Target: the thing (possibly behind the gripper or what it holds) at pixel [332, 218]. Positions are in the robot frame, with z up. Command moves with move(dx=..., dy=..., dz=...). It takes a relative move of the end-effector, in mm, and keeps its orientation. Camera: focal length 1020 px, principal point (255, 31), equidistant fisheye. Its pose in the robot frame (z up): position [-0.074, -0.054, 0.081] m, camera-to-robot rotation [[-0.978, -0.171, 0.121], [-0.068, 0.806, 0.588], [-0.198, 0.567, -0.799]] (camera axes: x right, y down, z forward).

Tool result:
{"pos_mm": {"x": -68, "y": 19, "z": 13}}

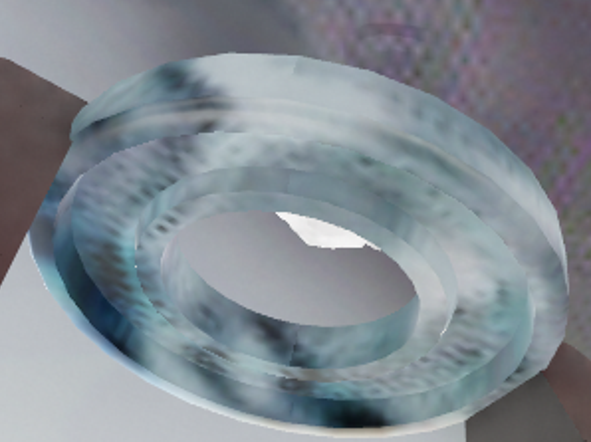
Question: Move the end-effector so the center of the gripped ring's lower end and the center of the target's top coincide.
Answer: move(dx=-2, dy=0, dz=-5)
